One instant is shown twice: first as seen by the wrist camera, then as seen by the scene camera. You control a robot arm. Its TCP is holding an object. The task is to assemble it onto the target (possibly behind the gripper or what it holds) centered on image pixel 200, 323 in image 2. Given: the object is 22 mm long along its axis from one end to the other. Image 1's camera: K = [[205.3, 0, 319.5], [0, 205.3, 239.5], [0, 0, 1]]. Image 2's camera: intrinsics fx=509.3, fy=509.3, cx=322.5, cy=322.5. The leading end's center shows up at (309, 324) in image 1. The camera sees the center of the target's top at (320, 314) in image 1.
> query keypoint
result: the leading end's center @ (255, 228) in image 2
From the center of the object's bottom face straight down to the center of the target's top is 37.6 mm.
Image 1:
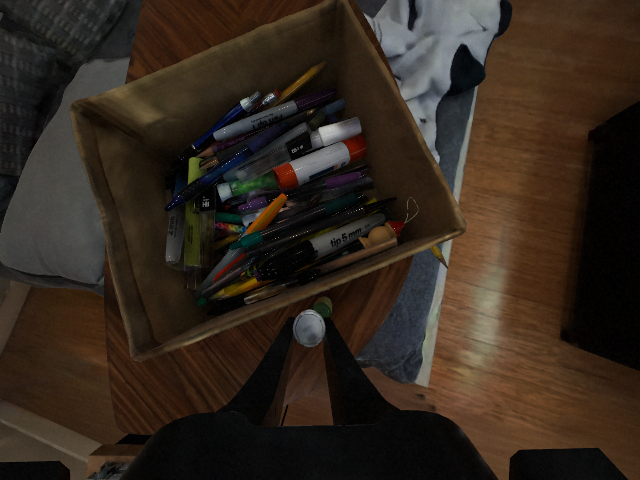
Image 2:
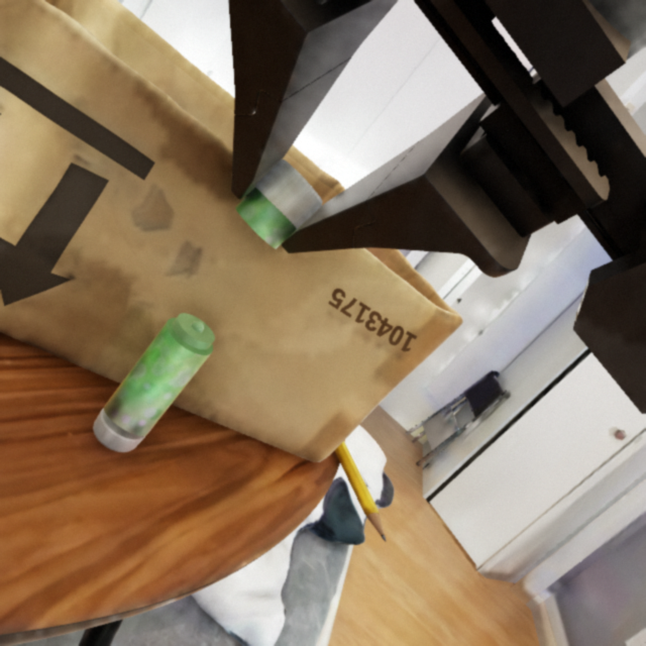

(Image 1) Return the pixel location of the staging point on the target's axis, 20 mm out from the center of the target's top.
(318, 321)

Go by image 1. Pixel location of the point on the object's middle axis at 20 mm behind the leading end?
(309, 329)

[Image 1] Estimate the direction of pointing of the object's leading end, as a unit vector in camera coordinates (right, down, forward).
[-0.06, 0.25, 0.97]

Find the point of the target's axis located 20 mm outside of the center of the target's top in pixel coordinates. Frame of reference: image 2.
(234, 280)

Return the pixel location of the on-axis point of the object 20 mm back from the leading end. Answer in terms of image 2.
(300, 184)

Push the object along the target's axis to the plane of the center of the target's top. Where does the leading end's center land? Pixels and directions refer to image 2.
(190, 311)

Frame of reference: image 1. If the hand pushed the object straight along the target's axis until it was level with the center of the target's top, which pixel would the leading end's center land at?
(314, 311)

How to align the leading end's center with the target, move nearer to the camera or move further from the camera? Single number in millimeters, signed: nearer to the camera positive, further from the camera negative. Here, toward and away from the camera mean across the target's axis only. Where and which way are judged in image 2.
3

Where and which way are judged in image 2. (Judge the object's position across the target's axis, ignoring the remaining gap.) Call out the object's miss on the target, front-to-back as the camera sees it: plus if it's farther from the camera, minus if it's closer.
+3 mm

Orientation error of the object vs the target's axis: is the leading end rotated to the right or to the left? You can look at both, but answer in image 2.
Left

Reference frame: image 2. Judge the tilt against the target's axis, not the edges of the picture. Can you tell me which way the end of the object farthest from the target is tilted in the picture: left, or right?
Right

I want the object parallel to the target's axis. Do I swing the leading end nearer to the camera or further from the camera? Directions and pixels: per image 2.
Further

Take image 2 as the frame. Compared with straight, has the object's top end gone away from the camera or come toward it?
Away

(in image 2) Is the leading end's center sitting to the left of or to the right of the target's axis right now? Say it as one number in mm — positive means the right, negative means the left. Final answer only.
-5

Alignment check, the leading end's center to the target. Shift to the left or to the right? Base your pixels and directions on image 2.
Right
